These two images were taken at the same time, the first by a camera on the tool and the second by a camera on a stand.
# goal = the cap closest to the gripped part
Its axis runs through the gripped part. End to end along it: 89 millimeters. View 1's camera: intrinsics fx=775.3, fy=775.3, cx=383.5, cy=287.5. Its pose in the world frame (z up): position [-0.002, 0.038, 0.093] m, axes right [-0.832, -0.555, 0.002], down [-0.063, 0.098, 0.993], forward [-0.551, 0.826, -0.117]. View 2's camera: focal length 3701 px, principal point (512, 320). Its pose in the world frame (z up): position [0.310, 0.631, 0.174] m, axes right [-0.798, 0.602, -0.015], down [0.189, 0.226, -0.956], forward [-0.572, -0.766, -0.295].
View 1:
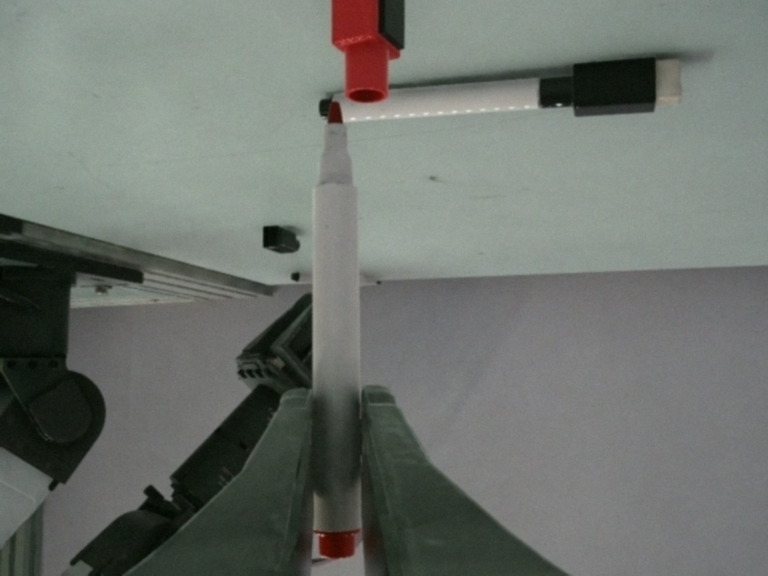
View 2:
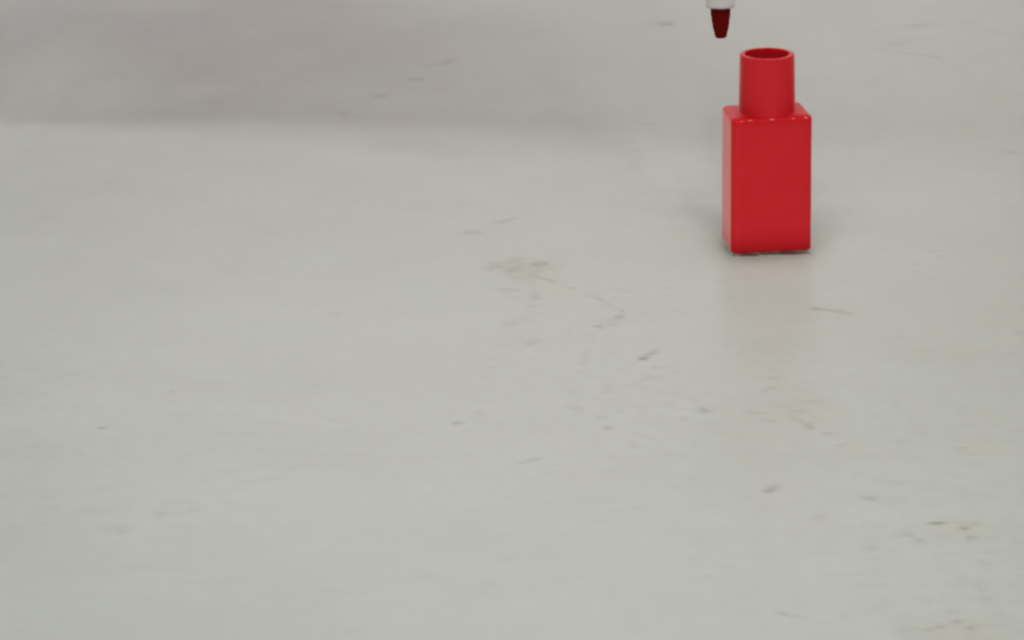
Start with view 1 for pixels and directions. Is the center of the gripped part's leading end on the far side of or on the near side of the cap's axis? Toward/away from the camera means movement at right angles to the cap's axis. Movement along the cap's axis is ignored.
near side

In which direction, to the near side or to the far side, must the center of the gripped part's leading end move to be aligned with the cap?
far side

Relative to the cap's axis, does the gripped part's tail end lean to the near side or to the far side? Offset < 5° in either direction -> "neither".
neither

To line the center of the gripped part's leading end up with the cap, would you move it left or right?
right

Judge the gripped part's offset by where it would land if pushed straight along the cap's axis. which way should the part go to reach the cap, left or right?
right

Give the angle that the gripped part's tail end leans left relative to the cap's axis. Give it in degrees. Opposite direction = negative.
-1
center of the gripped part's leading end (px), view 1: (335, 102)
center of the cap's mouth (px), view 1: (366, 95)
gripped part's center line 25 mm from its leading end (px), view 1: (335, 222)
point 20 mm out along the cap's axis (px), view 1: (366, 187)
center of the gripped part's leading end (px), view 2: (720, 37)
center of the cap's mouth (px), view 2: (767, 53)
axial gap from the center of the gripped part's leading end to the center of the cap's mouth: 3.7 mm
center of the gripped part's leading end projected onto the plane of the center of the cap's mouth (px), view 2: (720, 59)
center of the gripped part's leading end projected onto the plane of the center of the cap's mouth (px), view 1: (335, 84)

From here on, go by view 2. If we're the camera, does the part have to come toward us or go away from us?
away from us

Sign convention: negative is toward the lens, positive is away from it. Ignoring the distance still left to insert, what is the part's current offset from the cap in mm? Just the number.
-4.3
